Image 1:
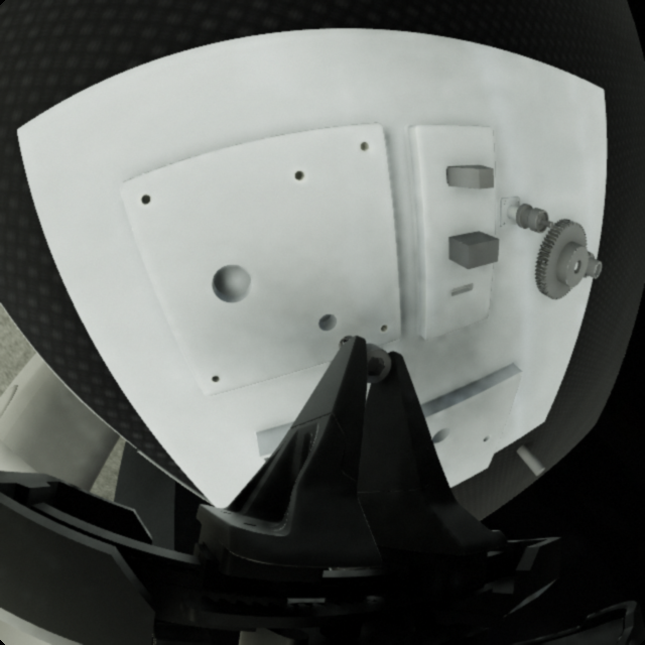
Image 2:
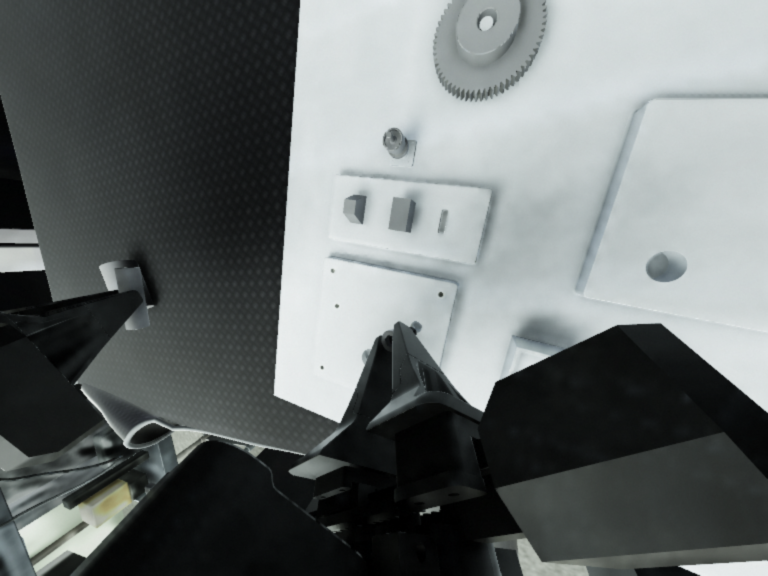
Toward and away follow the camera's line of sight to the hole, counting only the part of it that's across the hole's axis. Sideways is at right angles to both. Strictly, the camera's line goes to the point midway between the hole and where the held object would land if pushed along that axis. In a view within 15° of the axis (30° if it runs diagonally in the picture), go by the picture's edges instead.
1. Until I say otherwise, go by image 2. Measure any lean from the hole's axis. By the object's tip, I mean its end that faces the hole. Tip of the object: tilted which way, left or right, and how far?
14° to the right

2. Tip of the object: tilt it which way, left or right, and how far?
14° to the left

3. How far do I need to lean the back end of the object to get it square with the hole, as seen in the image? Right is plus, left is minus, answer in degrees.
14°

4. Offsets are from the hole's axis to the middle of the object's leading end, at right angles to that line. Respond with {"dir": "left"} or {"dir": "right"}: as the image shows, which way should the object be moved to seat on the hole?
{"dir": "left"}

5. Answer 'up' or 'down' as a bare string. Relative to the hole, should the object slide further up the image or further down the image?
down

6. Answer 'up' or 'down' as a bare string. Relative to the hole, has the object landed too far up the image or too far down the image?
up

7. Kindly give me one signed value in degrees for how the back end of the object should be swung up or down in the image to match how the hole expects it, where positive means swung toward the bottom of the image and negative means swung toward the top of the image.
+6°

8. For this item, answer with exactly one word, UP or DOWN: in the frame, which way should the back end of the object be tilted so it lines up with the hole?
DOWN
